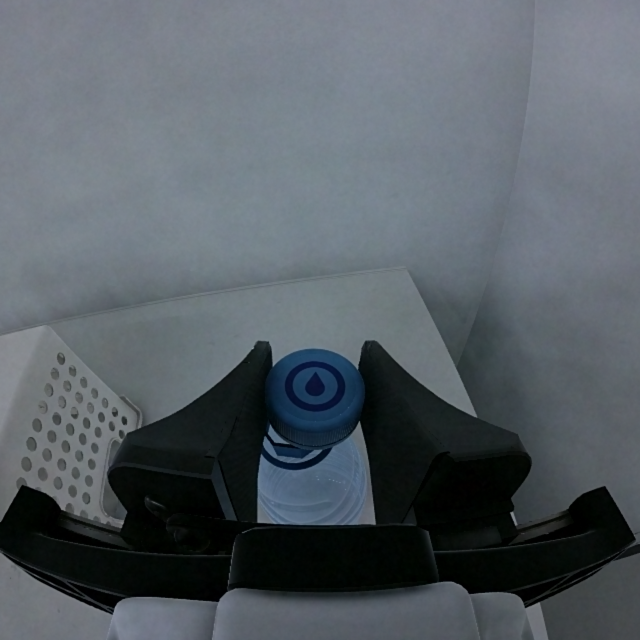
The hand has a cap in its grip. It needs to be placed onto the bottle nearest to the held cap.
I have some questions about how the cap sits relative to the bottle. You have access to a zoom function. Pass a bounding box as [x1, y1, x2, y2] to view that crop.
[190, 290, 420, 520]
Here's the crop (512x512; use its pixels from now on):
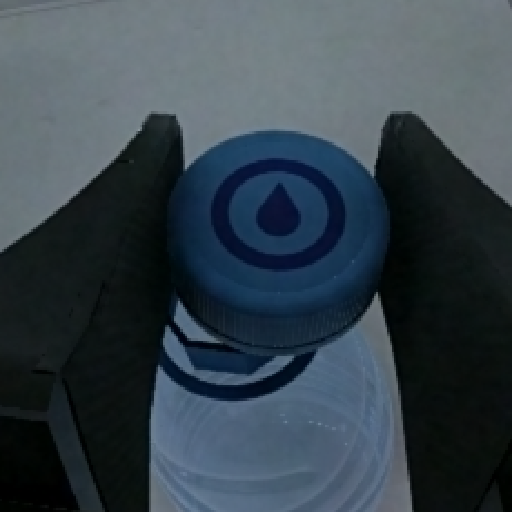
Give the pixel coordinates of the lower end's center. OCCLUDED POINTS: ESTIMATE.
(275, 260)
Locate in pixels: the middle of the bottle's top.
(225, 285)
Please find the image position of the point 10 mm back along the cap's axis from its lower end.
(277, 225)
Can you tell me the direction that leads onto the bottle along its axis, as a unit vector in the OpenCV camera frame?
[0.07, 0.70, 0.71]
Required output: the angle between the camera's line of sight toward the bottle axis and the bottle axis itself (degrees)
29.1
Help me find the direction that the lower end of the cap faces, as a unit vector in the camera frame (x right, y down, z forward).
[-0.04, 0.70, 0.71]
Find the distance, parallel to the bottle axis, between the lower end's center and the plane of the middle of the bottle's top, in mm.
13.5 mm
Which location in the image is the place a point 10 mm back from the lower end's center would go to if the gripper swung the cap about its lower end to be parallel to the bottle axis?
(269, 224)
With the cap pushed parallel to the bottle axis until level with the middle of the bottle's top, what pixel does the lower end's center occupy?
(282, 300)
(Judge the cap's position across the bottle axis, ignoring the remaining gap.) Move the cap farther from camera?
Yes
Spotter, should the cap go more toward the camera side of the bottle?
No
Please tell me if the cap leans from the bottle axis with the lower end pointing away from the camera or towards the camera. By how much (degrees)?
1.6° away
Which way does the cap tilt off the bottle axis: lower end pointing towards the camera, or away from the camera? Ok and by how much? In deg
1.6° away
